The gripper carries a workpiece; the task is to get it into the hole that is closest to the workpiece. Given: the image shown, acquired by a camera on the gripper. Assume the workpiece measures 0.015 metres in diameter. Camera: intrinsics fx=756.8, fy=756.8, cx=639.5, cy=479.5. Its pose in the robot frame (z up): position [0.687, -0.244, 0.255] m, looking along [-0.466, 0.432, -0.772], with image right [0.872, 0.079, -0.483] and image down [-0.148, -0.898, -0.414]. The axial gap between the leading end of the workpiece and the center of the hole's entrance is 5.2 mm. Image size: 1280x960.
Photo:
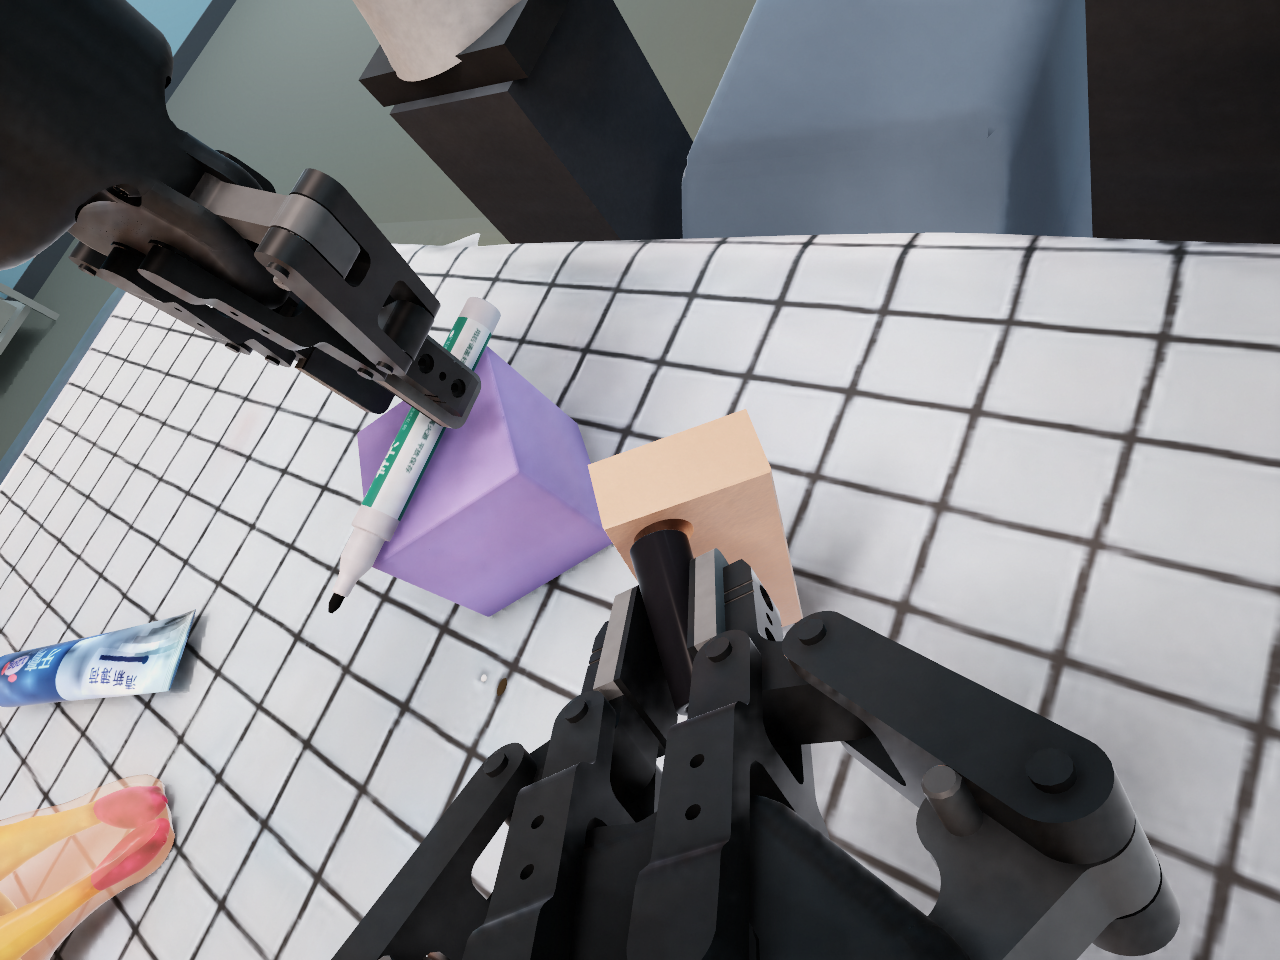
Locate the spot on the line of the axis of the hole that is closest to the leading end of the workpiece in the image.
(668, 553)
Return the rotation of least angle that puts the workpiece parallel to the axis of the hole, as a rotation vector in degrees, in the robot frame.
[-1, -1, 0]
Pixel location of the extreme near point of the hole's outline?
(659, 520)
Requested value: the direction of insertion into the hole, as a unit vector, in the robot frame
[-0.35, 0.94, 0.00]
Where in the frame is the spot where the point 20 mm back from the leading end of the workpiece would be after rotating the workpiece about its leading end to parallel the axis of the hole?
(679, 616)
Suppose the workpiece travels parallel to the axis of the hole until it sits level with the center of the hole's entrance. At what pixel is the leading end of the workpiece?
(653, 527)
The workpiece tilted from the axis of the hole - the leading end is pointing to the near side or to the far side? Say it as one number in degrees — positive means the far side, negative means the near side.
-2
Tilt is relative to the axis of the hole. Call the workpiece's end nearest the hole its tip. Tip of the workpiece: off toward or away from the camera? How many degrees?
Toward, 2°
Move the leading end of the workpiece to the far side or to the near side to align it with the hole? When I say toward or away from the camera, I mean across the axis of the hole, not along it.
Far side
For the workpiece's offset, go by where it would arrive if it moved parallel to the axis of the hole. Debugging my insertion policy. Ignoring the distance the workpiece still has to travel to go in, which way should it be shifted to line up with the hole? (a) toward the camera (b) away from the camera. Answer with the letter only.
b
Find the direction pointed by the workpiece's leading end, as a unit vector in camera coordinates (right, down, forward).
[-0.24, -0.81, 0.54]
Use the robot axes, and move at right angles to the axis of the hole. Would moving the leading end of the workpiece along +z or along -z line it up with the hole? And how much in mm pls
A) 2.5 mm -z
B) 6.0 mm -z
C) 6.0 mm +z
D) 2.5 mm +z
B
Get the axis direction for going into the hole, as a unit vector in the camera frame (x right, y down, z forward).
[-0.23, -0.79, 0.57]
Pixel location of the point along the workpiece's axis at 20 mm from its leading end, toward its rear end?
(679, 617)
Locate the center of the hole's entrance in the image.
(663, 536)
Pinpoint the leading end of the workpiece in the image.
(658, 545)
